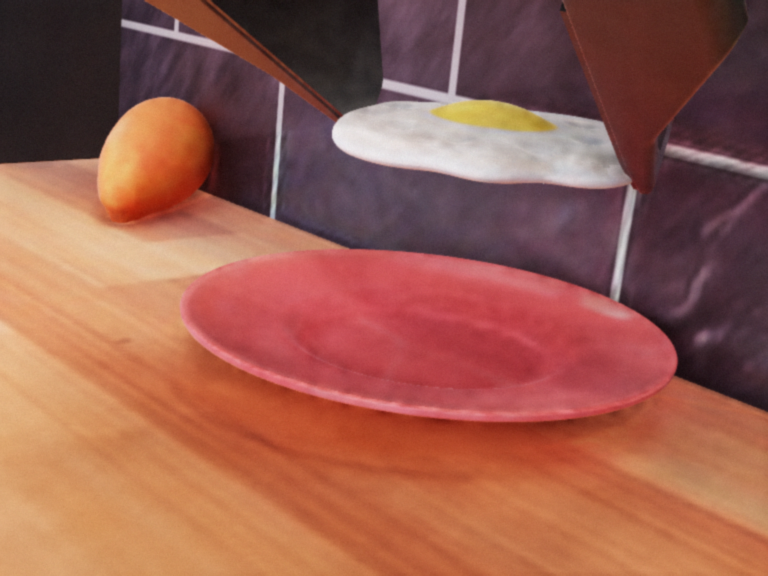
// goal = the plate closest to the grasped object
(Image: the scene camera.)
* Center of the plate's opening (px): (431, 319)
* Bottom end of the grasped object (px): (490, 155)
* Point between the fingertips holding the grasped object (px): (499, 130)
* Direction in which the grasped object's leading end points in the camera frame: [-0.09, 0.95, 0.31]
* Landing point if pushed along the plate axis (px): (468, 330)
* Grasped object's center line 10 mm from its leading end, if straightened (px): (497, 101)
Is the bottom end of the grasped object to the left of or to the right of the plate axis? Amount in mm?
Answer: 7.3 mm right
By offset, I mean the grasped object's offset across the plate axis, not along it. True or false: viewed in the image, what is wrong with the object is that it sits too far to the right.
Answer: True
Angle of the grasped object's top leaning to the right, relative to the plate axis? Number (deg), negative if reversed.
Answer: 0
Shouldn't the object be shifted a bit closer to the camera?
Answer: No
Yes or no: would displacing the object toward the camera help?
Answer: No
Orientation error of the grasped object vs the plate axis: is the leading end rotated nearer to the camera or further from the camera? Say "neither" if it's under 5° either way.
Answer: neither
